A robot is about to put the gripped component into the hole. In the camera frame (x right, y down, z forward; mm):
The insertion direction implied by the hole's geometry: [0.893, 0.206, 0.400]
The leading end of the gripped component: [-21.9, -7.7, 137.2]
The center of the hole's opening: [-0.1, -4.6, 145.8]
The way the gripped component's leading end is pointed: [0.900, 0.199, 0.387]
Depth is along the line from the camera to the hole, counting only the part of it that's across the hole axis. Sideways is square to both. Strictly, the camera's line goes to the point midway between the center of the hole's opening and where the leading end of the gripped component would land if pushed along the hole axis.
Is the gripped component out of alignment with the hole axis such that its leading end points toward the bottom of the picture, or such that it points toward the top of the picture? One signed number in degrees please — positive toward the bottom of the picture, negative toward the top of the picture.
-1
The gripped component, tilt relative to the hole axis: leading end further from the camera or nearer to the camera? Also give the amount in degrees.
Nearer, 1 deg
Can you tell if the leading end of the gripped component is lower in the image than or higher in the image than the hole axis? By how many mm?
Lower, 1.9 mm
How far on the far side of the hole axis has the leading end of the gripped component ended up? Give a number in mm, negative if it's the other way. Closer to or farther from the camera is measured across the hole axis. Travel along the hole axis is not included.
0.8
